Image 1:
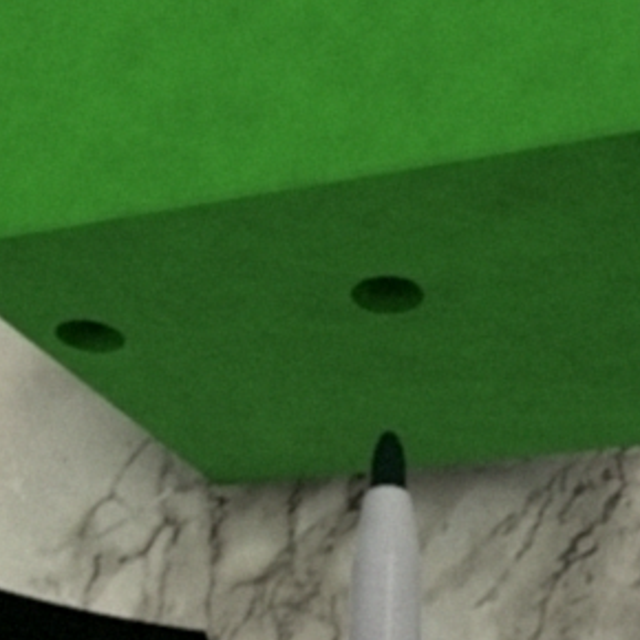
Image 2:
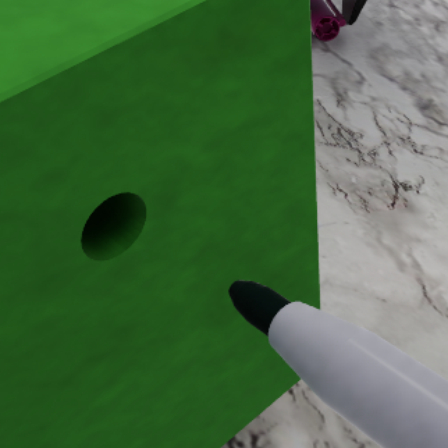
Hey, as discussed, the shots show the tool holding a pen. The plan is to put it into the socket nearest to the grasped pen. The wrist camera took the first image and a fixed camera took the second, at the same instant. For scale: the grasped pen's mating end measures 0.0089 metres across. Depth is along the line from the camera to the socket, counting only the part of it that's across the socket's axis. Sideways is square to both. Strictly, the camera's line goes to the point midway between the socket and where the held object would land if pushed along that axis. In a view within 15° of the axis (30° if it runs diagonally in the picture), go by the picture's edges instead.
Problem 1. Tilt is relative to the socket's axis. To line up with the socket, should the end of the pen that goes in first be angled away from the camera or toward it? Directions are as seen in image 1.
toward

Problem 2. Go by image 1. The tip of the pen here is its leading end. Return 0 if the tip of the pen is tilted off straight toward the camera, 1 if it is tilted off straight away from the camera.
1

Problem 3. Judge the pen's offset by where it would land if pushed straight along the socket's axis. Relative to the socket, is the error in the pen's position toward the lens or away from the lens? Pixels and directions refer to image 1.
Toward the lens

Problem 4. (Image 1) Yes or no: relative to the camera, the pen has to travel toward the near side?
No

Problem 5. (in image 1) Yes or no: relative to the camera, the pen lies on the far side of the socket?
No
